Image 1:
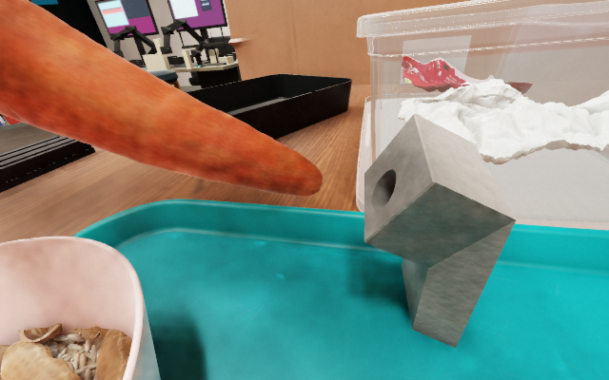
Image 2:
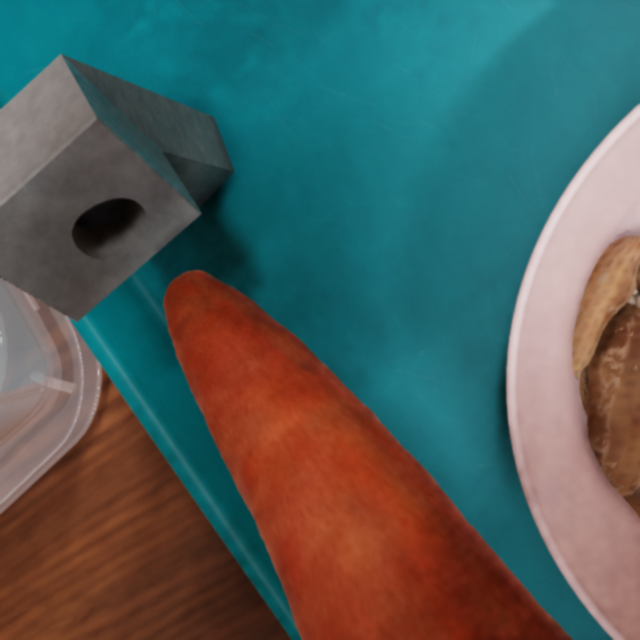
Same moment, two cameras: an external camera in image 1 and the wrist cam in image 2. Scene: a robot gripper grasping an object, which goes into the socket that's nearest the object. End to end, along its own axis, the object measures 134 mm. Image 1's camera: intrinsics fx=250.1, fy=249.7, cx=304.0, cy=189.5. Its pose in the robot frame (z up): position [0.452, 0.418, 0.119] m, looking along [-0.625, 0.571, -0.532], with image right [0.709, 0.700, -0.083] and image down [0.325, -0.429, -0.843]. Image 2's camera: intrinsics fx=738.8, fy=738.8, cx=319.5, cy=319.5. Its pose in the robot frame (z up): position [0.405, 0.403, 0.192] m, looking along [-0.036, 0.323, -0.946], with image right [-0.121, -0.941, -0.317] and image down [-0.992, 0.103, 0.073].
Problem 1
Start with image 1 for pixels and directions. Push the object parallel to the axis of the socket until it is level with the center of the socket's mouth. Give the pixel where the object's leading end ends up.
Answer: (377, 210)
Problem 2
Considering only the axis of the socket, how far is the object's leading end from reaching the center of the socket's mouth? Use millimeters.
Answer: 18.9 mm
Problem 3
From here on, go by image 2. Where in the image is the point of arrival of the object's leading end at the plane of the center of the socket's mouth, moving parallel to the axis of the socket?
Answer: (148, 219)
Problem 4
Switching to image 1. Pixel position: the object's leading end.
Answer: (321, 186)
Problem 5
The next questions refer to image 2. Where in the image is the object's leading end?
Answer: (183, 282)
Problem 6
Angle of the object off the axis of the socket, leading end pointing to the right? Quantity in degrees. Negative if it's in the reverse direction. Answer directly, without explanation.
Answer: -2
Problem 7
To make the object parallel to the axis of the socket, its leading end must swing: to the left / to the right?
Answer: right
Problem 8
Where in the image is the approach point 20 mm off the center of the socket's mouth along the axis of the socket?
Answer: (145, 298)
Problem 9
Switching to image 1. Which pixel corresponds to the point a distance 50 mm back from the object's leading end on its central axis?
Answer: (145, 110)
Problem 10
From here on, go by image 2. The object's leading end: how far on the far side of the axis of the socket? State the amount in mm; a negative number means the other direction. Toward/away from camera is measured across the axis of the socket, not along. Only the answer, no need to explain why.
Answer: 1.7
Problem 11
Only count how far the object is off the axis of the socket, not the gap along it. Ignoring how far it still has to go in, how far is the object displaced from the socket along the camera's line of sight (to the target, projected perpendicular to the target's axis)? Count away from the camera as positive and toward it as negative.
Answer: +1.7 mm
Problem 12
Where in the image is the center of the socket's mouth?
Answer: (111, 228)
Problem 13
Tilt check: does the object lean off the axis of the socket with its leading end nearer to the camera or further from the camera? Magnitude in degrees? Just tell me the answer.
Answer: further, 4°
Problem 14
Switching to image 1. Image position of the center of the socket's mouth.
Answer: (383, 189)
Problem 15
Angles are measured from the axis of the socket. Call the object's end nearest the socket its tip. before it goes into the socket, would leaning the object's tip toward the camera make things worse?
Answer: no
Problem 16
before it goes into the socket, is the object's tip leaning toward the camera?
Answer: no
